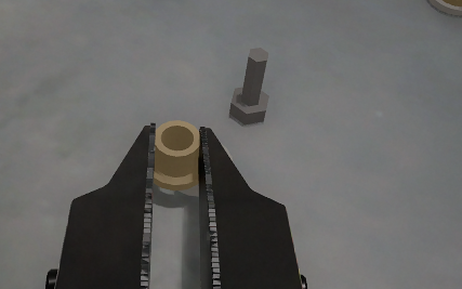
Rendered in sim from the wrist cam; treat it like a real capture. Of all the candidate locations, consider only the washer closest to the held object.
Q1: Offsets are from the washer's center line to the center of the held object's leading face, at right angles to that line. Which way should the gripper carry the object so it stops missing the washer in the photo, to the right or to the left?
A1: It should carry it to the right.

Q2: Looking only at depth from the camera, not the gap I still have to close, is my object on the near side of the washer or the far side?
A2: It's on the near side.
